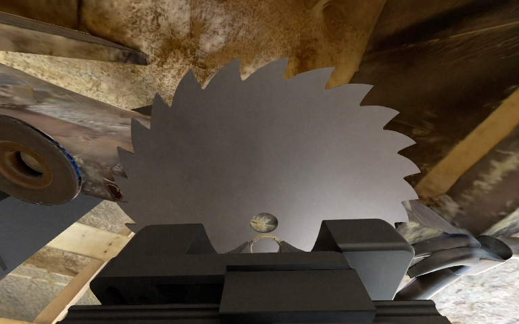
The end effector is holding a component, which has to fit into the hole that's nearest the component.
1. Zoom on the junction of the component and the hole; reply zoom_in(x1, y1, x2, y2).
zoom_in(220, 200, 320, 300)
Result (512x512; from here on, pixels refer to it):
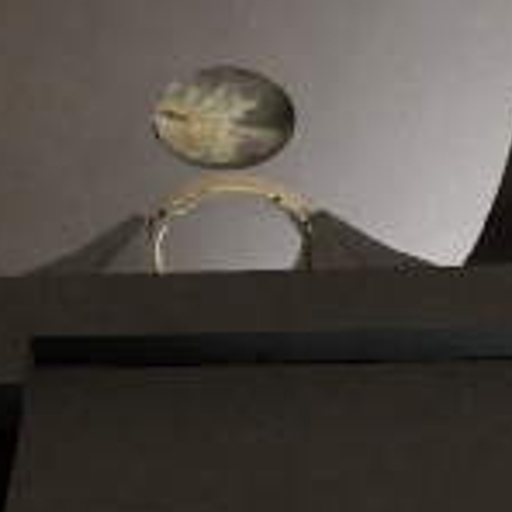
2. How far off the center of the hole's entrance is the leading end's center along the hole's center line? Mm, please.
29.4 mm
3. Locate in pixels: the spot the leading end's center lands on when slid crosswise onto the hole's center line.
(226, 249)
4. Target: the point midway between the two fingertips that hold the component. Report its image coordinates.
(226, 232)
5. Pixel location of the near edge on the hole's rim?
(222, 66)
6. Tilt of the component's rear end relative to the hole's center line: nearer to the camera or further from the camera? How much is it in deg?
6° nearer
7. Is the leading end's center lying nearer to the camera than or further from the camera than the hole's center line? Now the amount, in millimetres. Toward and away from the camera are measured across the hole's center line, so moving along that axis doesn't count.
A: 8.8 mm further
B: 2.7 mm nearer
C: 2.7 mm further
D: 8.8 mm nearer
B
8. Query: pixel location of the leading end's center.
(230, 239)
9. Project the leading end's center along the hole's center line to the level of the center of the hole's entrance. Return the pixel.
(227, 111)
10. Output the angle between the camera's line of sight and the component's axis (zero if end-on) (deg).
48
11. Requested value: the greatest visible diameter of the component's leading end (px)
170
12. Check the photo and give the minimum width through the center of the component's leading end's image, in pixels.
128
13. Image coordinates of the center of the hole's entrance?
(223, 121)
